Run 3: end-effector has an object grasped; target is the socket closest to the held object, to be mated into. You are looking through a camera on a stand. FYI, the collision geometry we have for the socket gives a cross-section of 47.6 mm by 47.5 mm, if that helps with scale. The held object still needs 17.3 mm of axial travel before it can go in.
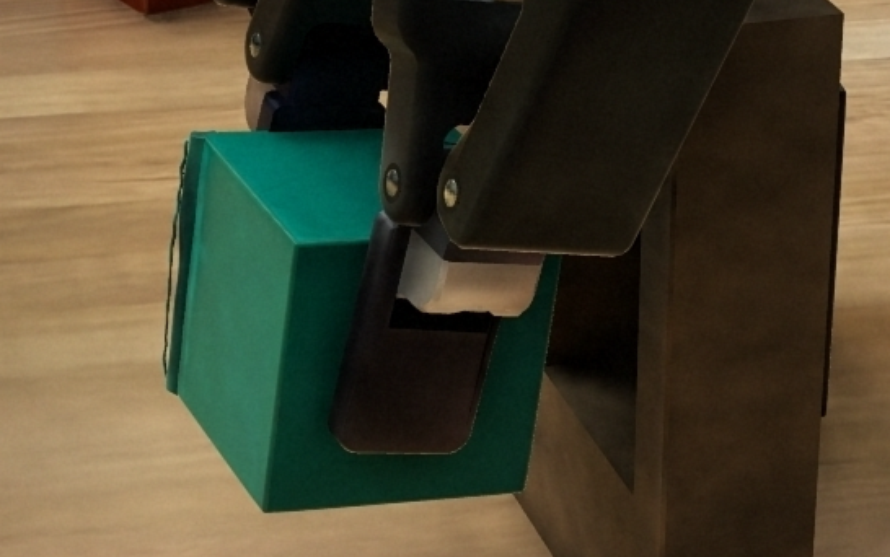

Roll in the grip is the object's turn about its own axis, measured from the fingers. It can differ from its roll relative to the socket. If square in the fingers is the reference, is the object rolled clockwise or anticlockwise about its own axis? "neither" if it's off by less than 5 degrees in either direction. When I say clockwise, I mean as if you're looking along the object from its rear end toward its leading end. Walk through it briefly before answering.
Across its leading end, its midline runs from [470, 430] to [508, 175]
Square in the fingers, that would run from [470, 430] to [508, 175]
So it's rolled about 0°
Answer: neither
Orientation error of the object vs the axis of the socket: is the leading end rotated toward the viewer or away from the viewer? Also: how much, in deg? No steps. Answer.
Away, 9 degrees
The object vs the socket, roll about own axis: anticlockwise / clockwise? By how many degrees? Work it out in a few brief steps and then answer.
Across its leading end, its midline runs from [470, 430] to [508, 175]
Matched to the socket, that would run from [471, 431] to [508, 174]
So it's rolled about 1° clockwise
Answer: Clockwise, 1 degree
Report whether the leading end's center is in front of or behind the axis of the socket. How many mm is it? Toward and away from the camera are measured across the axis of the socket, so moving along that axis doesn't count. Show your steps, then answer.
Leading end at [489, 305], socket at [588, 300]
Gap along the axis ≈ 17.3 mm
Pushed straight in, it lands at [591, 292]
Its miss has a component of 4.3 px toward the viewer
Scale that way ≈ 1.84 px/mm
Offset = 4.3 / 1.84 = 2.3 mm
Answer: In front, 2.3 mm
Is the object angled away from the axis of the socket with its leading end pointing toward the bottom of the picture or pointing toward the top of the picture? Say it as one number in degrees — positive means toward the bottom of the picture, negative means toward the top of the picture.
4
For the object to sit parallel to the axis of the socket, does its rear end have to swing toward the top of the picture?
No
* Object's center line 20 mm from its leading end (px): [373, 311]
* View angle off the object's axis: 66 degrees
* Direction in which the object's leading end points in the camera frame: [0.89, -0.04, 0.45]
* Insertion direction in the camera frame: [0.94, -0.12, 0.31]
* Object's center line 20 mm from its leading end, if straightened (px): [368, 320]
